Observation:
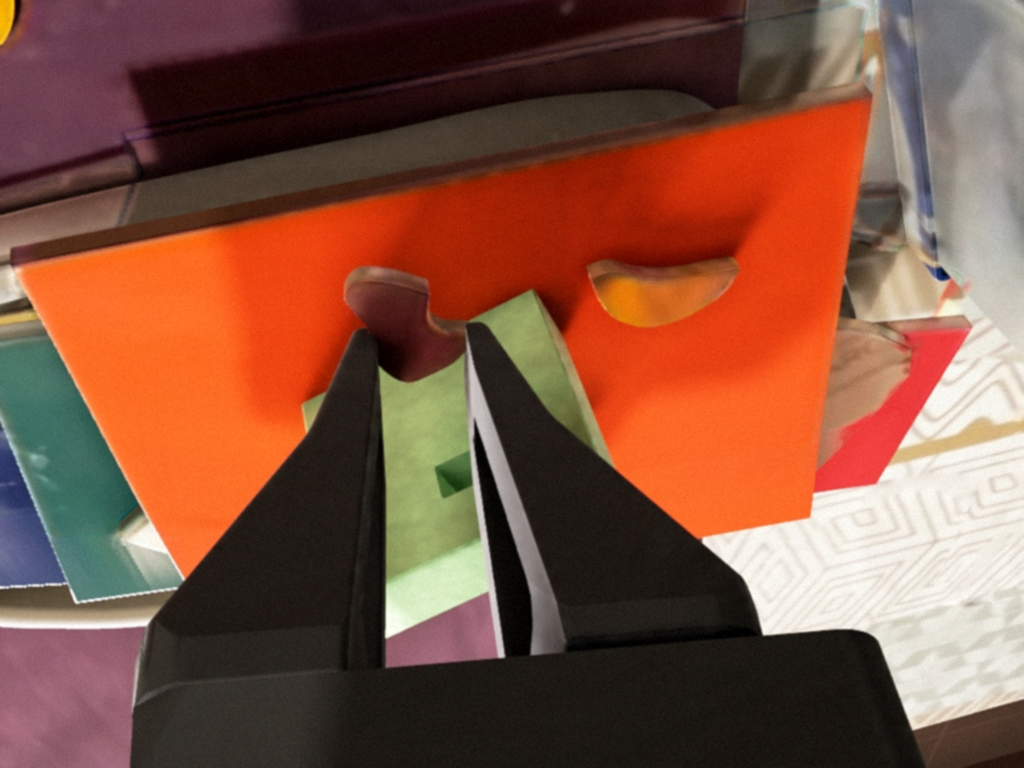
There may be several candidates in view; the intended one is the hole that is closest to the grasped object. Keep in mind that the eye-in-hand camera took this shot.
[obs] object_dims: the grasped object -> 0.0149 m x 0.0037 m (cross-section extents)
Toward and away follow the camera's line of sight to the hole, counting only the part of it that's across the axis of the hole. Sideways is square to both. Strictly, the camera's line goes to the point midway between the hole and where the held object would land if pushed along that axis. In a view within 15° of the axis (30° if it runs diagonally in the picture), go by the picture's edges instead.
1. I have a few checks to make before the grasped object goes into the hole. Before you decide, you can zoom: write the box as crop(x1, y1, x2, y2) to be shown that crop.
crop(310, 230, 720, 640)
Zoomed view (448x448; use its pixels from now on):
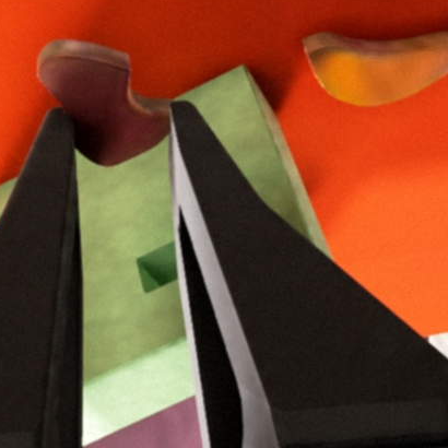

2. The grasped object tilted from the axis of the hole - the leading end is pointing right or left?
Right

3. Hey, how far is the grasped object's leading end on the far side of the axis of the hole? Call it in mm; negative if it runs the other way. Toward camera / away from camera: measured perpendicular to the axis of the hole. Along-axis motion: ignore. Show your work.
Leading end at x=141, y=146, hole at x=190, y=252
Gap along the axis ≈ 28.9 mm
Pushed straight in, it lands at x=219, y=246
Its miss has a component of 13.1 px to the near side
Scale that way ≈ 4.86 px/mm
Offset = 13.1 / 4.86 = 2.7 mm
=> -2.7

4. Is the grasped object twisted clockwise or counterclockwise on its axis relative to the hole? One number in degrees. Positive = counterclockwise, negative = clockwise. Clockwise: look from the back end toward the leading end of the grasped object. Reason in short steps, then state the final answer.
Across its leading end, its midline runs from x=106, y=164 to x=178, y=127
Matched to the hole, that would run from x=106, y=166 to x=177, y=125
So it's rolled about 4° clockwise
=> -4

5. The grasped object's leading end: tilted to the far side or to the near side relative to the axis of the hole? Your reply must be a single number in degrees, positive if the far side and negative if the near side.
-10

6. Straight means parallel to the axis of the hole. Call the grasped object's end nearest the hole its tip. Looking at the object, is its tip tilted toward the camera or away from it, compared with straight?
toward
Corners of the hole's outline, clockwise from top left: x=135, y=259, x=235, y=211, x=247, y=245, x=144, y=294
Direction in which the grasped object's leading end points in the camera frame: [0.49, 0.60, 0.63]
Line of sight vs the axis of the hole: 39°
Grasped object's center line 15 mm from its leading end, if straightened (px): x=93, y=84
